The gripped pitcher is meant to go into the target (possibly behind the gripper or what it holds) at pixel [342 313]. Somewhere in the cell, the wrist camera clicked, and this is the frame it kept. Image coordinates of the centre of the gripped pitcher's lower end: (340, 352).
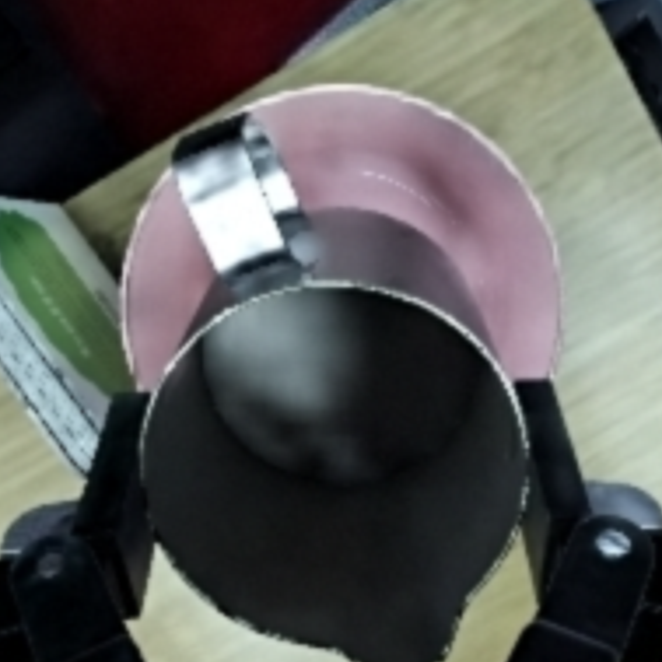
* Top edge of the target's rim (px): (342, 89)
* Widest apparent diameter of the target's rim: 433 px
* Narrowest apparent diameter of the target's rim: 427 px
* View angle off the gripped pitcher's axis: 15 degrees
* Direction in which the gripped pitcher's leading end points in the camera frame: [-0.01, -0.28, 0.96]
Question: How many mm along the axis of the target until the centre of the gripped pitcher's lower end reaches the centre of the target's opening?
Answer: Unclear when looking along the axis: roughly 10 to 35 mm. A look from the side would help.
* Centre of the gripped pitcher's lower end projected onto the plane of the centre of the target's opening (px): (342, 347)
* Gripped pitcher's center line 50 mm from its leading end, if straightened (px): (334, 382)
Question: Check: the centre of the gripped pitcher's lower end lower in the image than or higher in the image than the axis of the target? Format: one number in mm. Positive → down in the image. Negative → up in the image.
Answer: 9.5
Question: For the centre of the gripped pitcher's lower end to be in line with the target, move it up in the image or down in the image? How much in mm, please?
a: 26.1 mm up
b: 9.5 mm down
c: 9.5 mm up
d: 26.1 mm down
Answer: c
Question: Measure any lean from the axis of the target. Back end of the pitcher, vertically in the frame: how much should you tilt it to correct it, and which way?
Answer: 8°, up
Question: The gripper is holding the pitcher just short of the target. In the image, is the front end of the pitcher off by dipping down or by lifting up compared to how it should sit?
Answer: up
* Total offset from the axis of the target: 9.5 mm
